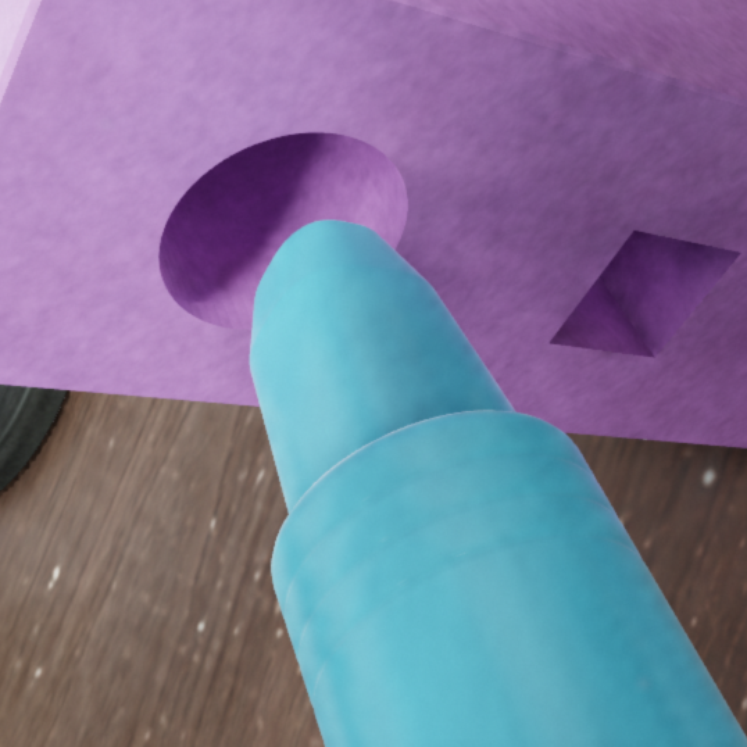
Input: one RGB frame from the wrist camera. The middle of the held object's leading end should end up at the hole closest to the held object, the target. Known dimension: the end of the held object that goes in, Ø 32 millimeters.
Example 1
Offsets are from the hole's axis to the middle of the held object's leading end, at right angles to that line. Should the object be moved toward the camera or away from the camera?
away from the camera
